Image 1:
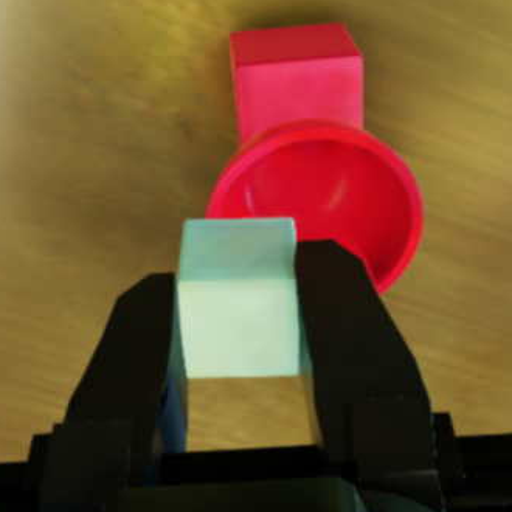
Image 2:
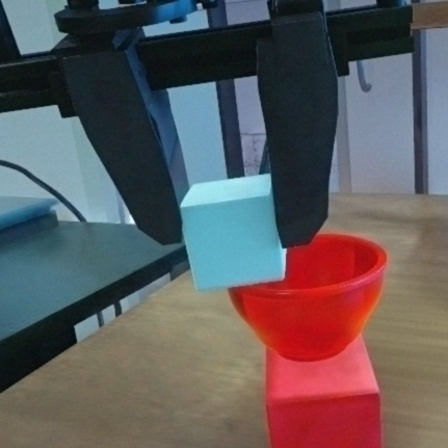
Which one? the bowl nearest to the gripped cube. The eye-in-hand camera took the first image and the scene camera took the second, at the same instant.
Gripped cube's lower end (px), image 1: (240, 263)
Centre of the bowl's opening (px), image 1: (315, 229)
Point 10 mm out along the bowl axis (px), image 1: (322, 254)
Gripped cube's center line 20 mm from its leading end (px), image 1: (240, 321)
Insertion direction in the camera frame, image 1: [-0.07, -0.45, 0.89]
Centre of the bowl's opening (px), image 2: (304, 259)
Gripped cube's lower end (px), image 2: (244, 270)
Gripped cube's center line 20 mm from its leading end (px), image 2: (230, 200)
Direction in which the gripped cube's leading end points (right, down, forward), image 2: [0.13, 0.93, 0.34]
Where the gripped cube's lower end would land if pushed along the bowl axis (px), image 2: (244, 273)
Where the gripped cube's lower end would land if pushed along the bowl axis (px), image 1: (240, 261)
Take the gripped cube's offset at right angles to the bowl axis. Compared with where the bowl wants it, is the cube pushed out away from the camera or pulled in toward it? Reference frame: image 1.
Pushed out
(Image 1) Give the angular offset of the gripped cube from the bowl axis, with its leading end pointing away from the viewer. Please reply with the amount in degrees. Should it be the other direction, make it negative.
0.0
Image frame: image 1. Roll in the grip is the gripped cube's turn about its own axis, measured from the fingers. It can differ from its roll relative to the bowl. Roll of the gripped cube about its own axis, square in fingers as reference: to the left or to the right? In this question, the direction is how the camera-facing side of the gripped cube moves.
Right
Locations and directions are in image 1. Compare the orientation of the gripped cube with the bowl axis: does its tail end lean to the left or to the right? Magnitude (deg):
Left, 3.5°
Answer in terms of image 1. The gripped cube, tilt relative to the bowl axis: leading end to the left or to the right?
Right
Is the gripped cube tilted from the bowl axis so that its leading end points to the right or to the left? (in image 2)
Right
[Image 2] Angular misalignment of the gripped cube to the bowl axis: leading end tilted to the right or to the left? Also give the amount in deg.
Right, 3.5°
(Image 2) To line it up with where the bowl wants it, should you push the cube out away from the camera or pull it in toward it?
Push out
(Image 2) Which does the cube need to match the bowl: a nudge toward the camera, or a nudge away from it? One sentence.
It needs a nudge away from the camera.
